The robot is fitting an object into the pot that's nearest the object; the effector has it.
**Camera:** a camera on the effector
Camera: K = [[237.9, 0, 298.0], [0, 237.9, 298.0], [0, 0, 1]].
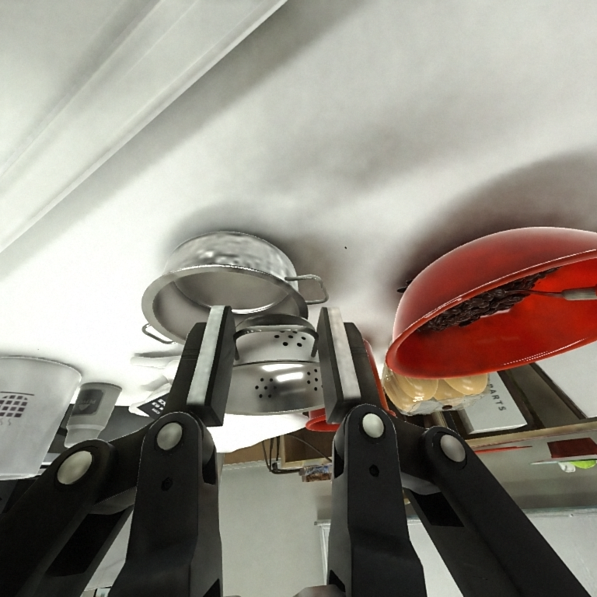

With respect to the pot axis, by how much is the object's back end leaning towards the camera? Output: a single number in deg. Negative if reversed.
0
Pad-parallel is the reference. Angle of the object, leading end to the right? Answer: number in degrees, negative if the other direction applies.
-1
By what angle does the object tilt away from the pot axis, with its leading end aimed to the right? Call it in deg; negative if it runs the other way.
0
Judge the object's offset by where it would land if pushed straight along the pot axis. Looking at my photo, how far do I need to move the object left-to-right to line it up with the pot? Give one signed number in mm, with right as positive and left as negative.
-29 mm
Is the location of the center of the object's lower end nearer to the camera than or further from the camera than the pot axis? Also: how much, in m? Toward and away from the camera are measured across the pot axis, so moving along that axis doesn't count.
0.012 m further
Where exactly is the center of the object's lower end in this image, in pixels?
(275, 335)
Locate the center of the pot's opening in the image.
(231, 320)
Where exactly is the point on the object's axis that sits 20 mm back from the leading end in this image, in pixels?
(275, 363)
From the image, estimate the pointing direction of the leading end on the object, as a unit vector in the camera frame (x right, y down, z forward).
[-0.08, -0.79, 0.61]
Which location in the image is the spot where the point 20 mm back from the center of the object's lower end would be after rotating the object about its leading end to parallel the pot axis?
(275, 363)
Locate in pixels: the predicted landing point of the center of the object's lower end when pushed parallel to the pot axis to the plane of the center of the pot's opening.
(275, 330)
